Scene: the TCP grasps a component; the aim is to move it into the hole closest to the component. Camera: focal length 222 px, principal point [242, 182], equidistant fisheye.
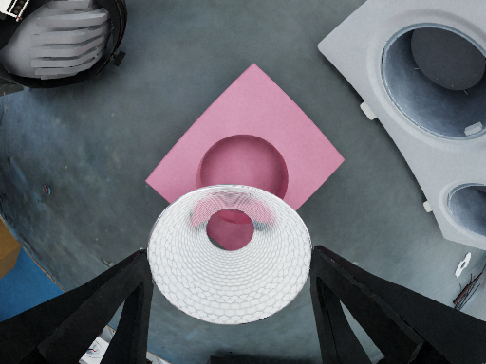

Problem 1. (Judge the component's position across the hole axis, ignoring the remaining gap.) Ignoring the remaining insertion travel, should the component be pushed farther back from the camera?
No.

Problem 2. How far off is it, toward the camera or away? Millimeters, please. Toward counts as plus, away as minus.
-27 mm

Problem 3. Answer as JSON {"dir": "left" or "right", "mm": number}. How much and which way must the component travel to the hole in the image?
{"dir": "right", "mm": 10}

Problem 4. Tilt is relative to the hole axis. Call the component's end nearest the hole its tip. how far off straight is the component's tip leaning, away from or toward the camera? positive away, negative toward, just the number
+2°

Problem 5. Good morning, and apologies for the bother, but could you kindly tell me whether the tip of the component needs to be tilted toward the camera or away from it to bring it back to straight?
Toward

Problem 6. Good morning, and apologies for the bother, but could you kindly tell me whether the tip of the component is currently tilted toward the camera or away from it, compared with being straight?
Away
